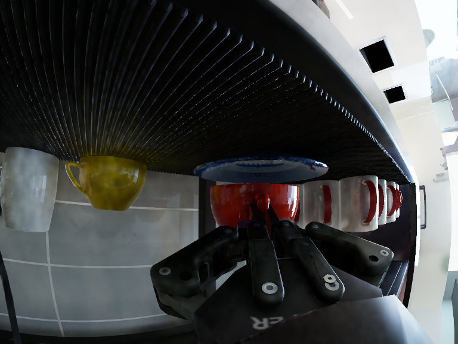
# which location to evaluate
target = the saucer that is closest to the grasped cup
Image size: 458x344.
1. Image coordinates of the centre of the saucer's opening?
[259, 174]

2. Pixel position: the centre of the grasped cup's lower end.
[254, 187]

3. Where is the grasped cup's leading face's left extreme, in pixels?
[211, 187]

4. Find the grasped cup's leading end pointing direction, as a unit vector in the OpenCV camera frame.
[0.01, -0.99, 0.17]

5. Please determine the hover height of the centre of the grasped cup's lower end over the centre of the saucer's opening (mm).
14 mm

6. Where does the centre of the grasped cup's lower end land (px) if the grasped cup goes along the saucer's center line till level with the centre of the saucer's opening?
[254, 174]

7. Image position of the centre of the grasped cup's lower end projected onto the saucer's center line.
[259, 187]

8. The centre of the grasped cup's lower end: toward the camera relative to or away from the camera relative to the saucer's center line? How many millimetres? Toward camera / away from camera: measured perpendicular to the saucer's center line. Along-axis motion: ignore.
Unclear from this view: probably between 20 mm toward and 8 mm away. A closer look or another angle would help.
